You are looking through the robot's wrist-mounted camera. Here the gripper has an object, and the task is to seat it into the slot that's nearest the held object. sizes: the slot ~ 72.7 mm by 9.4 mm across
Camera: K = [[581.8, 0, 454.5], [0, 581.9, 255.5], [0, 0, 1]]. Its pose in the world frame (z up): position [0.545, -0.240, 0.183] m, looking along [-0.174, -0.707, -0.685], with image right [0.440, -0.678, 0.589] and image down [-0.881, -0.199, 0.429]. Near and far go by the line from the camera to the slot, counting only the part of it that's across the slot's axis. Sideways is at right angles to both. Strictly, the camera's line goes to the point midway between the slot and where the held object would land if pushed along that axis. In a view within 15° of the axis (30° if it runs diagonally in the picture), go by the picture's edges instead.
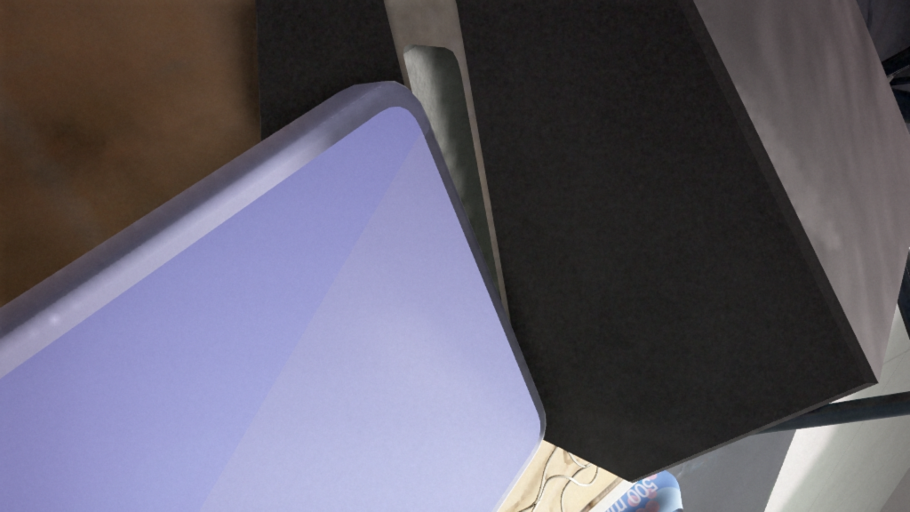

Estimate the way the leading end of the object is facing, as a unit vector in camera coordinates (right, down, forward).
[0.60, -0.60, 0.53]
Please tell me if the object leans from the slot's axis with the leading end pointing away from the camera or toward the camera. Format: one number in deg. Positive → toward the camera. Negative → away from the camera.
2
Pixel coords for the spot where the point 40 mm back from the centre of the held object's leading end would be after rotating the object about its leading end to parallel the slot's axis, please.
[300, 481]
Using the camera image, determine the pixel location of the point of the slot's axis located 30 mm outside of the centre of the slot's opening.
[353, 384]
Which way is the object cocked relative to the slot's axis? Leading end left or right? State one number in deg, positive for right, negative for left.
1
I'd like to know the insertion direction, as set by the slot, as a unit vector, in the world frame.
[0.68, -0.66, -0.30]
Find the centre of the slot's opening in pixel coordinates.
[471, 256]
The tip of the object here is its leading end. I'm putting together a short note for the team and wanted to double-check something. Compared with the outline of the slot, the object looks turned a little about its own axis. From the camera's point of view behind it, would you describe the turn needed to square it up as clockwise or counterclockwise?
Clockwise
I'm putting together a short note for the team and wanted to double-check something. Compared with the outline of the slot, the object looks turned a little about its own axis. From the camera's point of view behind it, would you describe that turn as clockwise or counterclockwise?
Counterclockwise
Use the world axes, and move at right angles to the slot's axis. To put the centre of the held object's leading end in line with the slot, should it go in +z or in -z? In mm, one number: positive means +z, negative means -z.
-4
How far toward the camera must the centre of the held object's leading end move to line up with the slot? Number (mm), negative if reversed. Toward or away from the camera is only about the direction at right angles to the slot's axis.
-2
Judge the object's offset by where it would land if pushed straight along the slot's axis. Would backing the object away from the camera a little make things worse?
No
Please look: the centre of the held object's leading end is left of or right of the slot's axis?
right
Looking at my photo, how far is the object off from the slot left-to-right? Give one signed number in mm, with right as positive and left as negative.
+3 mm
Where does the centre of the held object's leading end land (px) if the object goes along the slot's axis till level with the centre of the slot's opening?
[492, 263]
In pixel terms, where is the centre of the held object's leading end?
[478, 279]
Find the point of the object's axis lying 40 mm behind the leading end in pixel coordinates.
[294, 477]
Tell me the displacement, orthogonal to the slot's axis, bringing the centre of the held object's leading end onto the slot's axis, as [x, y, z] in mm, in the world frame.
[-0.8, 0.9, -3.9]
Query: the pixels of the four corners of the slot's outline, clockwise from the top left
[400, 43], [456, 48], [518, 396], [480, 378]
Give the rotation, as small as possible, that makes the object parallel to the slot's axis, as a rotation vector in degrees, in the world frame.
[1, 2, 0]
